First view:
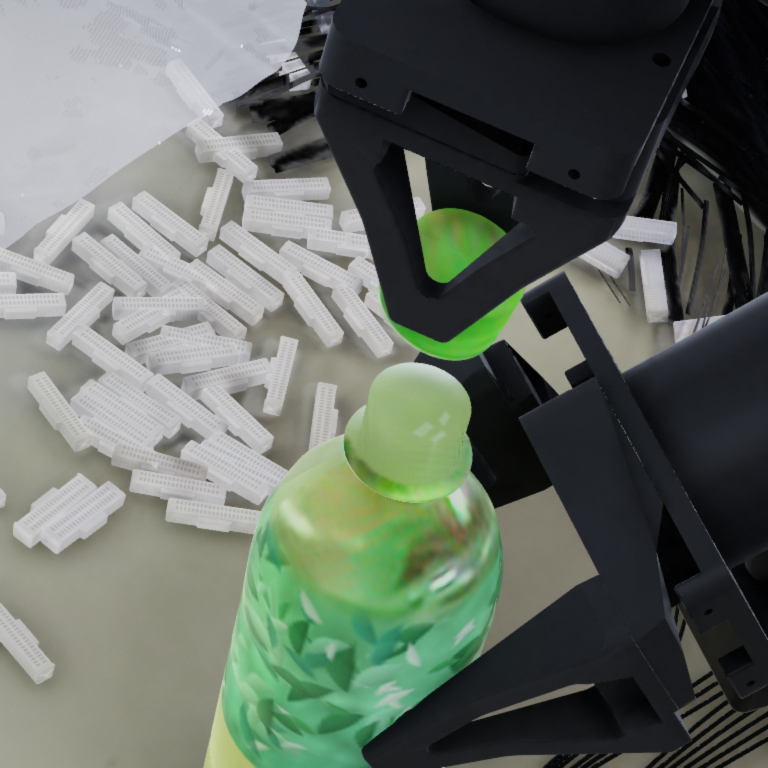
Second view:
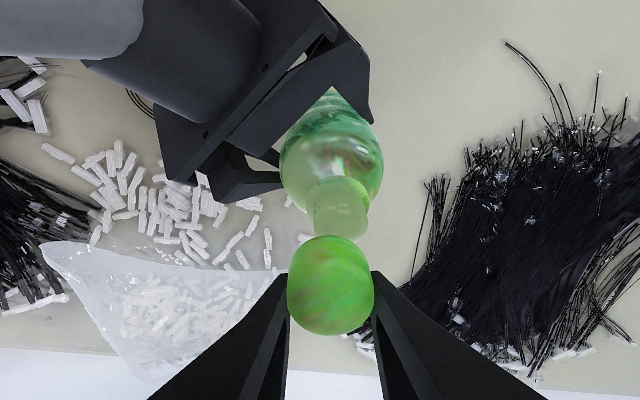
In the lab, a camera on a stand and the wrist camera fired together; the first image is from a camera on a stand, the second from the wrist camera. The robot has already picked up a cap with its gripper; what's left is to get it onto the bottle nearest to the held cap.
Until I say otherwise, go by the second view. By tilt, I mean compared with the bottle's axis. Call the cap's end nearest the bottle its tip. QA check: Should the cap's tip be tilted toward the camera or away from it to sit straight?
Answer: The tip should be tilted 13° toward the camera.
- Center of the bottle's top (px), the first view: (420, 401)
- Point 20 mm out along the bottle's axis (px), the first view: (437, 345)
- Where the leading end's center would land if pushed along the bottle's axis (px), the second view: (325, 232)

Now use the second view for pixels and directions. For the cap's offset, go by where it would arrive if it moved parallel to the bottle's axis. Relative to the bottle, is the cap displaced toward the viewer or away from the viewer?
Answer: Away from the viewer

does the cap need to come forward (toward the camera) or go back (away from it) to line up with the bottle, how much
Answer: forward, 3 mm
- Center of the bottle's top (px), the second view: (341, 225)
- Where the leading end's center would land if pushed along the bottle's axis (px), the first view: (417, 377)
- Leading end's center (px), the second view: (328, 270)
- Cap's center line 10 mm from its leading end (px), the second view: (329, 285)
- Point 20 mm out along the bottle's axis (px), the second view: (345, 255)
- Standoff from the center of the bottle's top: 24 mm
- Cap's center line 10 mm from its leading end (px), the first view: (455, 281)
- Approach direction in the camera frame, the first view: [-0.18, 0.65, 0.74]
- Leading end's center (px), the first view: (437, 307)

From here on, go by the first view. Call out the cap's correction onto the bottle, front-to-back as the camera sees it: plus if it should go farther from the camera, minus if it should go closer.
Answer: -7 mm
